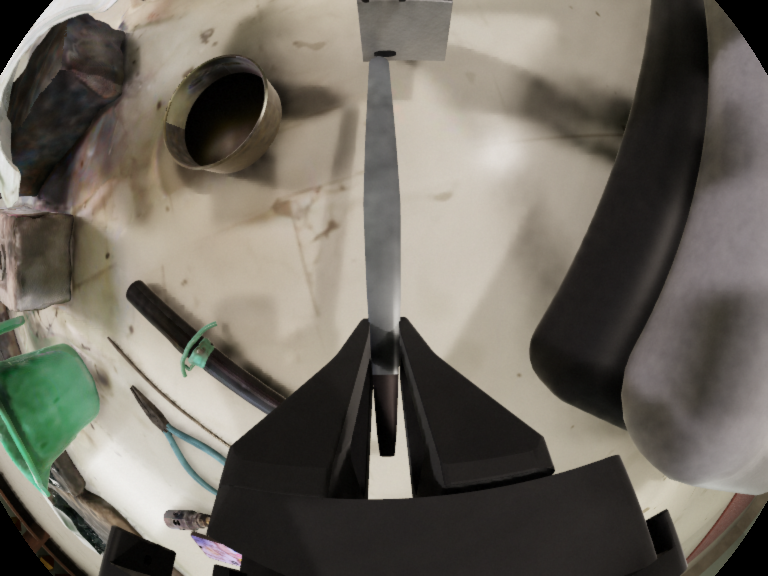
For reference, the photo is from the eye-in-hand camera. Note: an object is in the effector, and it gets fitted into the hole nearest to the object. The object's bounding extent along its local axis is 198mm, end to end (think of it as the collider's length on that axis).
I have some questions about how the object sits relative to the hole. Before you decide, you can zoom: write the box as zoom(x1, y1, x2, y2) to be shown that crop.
zoom(330, 20, 430, 120)
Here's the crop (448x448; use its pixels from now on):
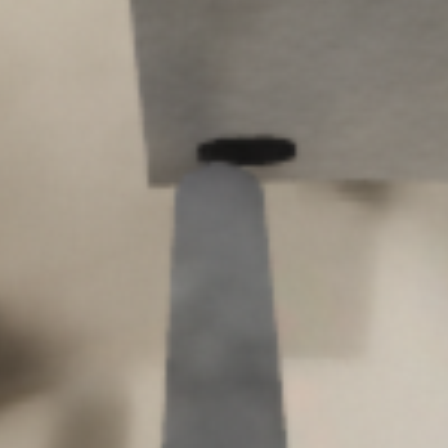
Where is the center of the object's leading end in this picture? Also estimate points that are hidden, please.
[218, 172]
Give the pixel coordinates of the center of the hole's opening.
[246, 151]
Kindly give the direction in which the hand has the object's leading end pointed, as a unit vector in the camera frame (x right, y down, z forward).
[-0.02, -0.98, 0.19]
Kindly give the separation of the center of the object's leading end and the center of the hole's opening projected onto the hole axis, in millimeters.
1
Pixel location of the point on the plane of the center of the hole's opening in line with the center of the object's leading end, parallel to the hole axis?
[218, 168]
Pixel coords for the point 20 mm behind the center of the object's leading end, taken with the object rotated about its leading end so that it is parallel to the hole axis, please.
[222, 255]
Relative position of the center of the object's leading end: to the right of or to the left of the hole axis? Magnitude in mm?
4 mm left
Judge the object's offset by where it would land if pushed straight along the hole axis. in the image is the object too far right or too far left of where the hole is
too far left
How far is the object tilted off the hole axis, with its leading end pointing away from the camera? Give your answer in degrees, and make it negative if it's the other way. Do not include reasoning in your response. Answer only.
-2
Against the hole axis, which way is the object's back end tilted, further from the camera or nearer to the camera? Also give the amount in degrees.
2° further
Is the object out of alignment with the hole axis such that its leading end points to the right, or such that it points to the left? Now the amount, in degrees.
0°
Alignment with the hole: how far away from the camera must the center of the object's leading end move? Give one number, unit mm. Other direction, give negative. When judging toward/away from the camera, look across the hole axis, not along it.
-3
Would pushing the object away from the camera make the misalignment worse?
Yes
